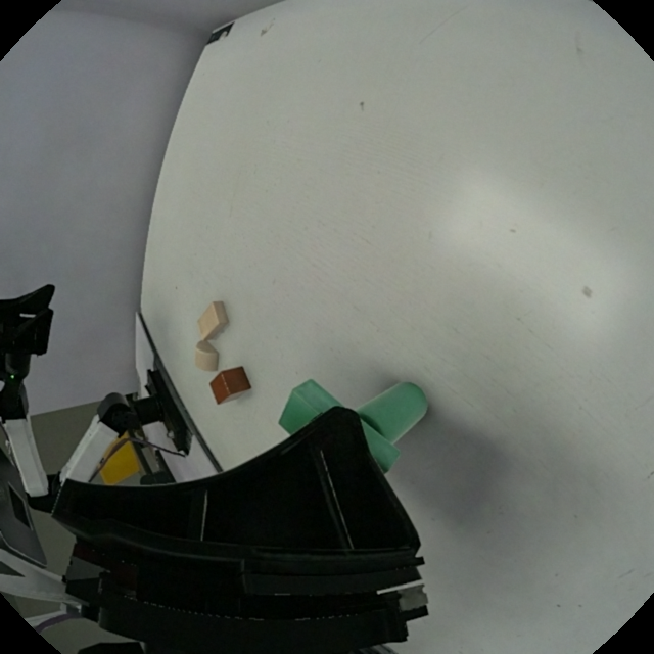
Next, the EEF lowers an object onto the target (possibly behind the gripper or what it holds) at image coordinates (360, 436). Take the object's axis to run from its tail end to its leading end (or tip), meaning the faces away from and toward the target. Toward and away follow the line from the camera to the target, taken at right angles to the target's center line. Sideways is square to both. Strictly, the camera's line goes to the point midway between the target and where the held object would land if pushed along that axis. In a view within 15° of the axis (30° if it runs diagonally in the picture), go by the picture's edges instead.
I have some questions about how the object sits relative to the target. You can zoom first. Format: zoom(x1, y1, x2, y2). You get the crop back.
zoom(230, 340, 390, 500)
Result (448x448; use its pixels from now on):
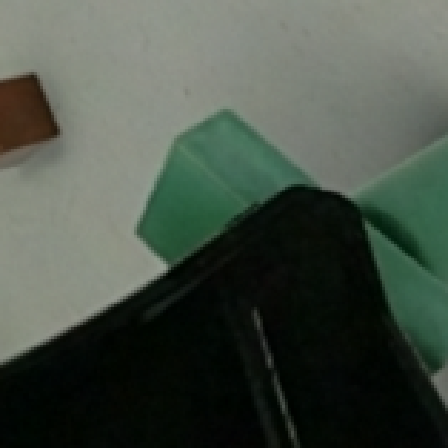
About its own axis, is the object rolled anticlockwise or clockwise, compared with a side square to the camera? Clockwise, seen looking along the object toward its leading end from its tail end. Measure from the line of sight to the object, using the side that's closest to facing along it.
Anticlockwise
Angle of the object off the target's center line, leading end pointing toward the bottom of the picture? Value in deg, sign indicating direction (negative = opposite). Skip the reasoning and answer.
-8
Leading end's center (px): (318, 253)
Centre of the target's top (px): (365, 271)
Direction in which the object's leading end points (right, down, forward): [0.57, -0.24, 0.79]
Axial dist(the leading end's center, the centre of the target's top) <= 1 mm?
No
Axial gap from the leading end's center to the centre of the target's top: 10 mm
